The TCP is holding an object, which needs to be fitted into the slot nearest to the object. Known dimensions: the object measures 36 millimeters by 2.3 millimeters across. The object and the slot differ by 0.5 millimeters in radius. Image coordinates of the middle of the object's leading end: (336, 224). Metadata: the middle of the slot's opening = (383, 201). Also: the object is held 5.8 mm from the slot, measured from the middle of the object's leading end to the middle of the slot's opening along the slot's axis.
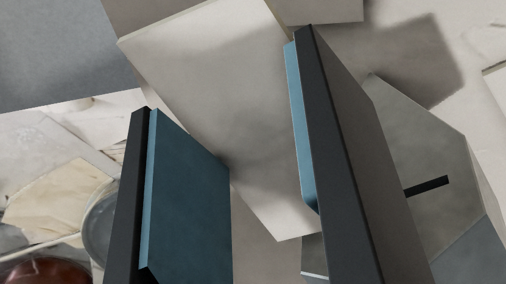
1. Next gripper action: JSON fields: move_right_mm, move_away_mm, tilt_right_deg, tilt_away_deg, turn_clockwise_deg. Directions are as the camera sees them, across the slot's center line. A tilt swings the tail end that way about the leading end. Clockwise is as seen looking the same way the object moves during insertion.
{"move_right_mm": 13.8, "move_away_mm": 3.5, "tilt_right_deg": 1, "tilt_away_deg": 0, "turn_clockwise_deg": -7}

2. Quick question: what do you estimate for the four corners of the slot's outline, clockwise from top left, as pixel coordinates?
(323, 217), (447, 174), (449, 183), (323, 226)

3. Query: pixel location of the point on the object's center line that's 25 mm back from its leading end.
(290, 161)

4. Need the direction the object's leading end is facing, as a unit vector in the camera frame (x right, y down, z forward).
[0.48, 0.73, 0.48]

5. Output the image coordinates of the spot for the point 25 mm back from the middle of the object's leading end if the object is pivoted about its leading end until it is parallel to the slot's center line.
(291, 160)

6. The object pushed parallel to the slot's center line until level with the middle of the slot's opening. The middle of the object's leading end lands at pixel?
(346, 237)

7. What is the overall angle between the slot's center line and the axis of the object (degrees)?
1
